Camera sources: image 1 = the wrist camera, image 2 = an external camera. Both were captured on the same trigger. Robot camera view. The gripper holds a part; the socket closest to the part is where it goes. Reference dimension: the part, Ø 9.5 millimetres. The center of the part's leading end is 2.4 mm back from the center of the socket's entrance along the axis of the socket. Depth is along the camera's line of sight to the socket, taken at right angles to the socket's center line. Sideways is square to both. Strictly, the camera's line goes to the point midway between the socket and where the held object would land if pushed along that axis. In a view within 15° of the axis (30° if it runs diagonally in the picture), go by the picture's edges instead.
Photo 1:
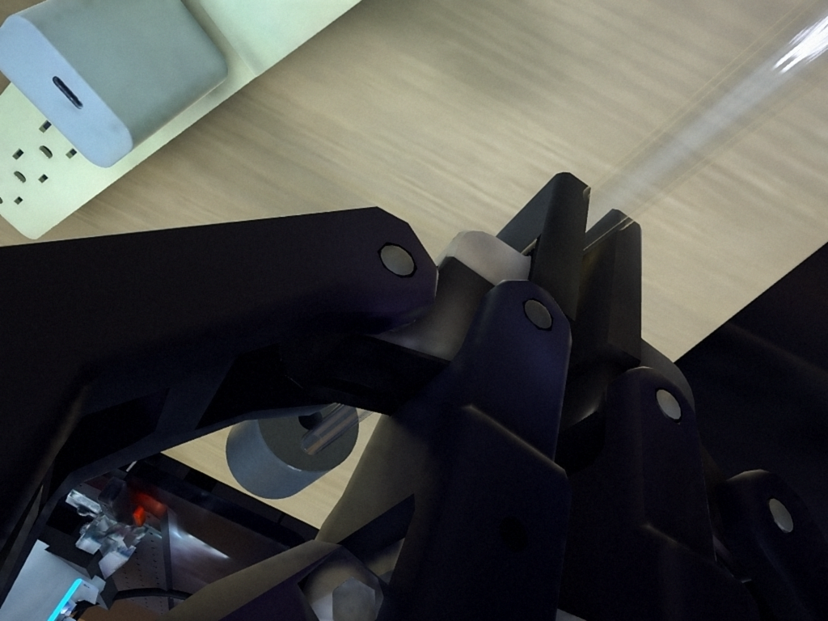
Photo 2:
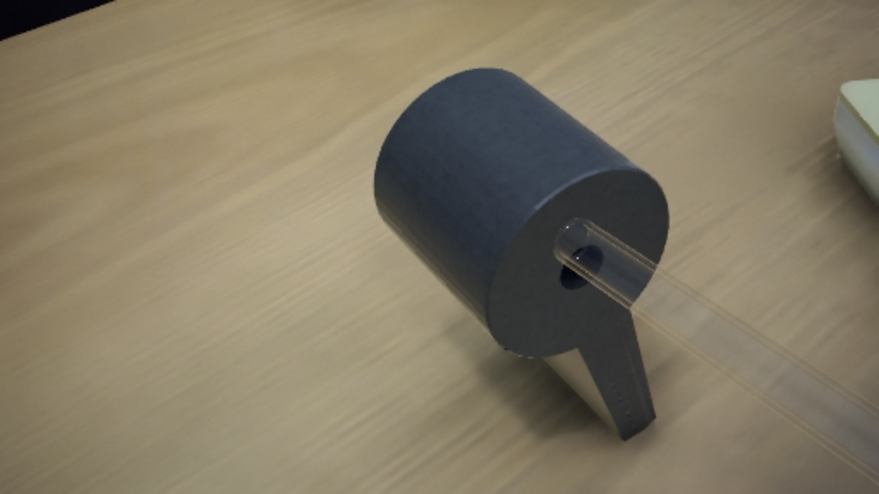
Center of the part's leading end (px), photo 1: [311, 443]
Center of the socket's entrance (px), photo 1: [310, 417]
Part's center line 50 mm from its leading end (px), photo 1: [355, 408]
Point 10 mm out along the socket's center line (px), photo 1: [319, 409]
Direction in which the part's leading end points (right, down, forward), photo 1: [-0.44, 0.42, 0.79]
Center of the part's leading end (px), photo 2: [572, 239]
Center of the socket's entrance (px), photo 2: [582, 267]
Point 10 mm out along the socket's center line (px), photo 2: [612, 294]
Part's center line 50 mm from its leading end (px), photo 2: [766, 370]
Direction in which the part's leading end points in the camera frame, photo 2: [-0.55, -0.43, 0.72]
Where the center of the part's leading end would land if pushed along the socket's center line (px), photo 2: [565, 233]
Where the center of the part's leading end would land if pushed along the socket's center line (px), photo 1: [309, 445]
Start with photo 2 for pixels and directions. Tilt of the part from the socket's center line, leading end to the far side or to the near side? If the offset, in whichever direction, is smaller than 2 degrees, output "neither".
Far side
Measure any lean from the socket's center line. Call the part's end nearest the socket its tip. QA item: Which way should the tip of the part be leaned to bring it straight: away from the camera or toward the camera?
The tip should be leaned 3° toward the camera.
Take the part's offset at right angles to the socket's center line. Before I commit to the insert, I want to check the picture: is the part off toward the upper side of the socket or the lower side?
It's off toward the upper side in the picture.
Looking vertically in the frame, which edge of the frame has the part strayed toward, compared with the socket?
The top edge
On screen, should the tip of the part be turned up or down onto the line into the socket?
up
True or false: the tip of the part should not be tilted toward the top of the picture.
False
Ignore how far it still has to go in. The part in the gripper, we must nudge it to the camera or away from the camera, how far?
Away from the camera, 11.5 mm.
